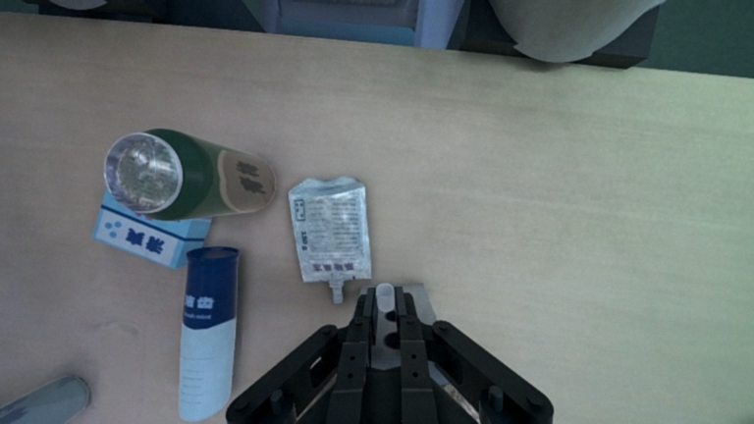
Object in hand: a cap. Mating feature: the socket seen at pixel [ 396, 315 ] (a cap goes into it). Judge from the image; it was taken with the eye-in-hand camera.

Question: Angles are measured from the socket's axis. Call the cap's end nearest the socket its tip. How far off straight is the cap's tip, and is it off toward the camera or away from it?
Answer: 24°, away from the camera
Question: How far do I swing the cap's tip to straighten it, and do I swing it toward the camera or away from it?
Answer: 24°, toward the camera
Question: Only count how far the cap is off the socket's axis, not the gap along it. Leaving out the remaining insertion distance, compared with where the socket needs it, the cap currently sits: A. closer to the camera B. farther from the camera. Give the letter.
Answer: A
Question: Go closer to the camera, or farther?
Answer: Farther.
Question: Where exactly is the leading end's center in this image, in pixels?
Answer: (386, 305)
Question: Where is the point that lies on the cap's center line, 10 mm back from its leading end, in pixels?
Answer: (385, 296)
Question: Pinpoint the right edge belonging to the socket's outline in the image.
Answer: (406, 315)
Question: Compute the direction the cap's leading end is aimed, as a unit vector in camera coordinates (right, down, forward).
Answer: [0.08, 0.88, 0.46]
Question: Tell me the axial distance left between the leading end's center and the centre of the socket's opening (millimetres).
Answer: 13.6
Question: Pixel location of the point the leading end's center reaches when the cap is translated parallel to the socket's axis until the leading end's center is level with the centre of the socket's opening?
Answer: (387, 322)
